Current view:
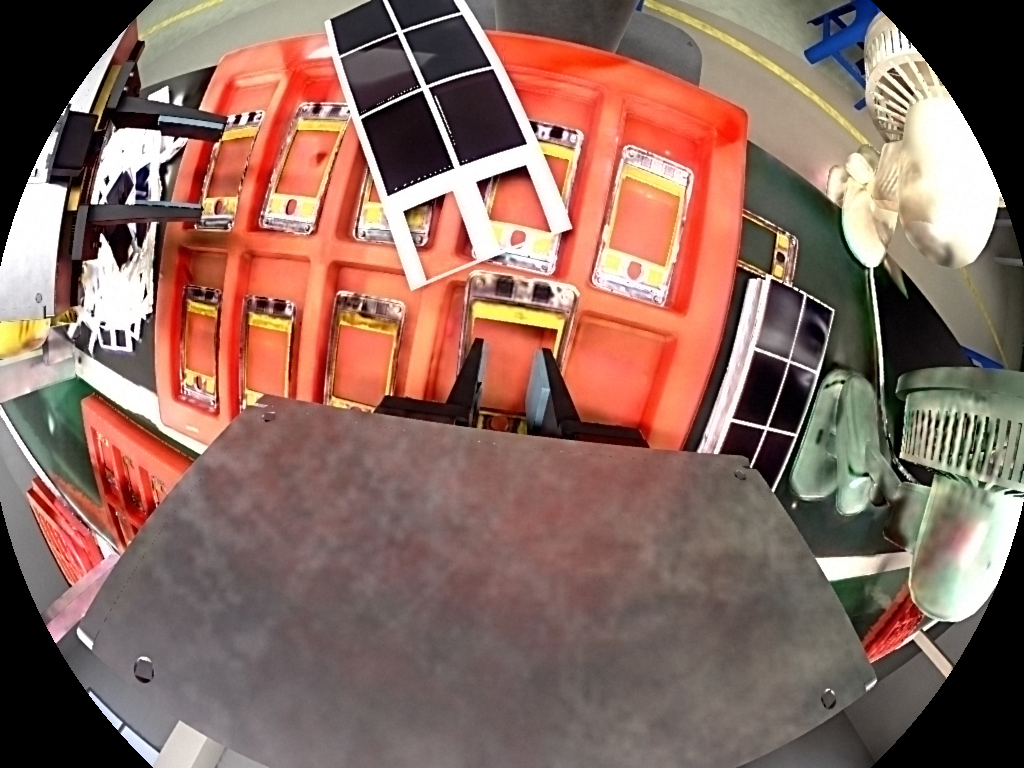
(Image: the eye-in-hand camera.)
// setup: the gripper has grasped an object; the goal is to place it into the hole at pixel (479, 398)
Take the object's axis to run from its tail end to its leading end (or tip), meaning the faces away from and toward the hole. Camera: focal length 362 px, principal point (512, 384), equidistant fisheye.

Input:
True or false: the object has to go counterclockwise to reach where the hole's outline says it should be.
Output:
False.
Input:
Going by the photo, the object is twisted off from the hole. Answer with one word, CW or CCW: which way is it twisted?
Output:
CCW
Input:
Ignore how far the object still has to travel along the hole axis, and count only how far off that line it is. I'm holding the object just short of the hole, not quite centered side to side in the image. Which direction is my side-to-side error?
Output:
Rightward.
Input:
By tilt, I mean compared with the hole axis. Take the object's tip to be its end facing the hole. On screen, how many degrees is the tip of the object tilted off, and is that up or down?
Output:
17°, up
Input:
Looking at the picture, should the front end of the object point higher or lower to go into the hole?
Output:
lower
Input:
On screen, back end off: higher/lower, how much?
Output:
Lower, 17°
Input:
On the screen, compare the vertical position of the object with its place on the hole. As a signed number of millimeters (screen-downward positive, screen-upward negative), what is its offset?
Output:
-22 mm
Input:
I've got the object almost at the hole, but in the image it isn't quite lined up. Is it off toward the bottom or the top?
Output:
top
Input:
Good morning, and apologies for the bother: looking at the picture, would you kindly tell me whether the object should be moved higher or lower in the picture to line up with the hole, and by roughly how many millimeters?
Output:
Lower, by 22 mm
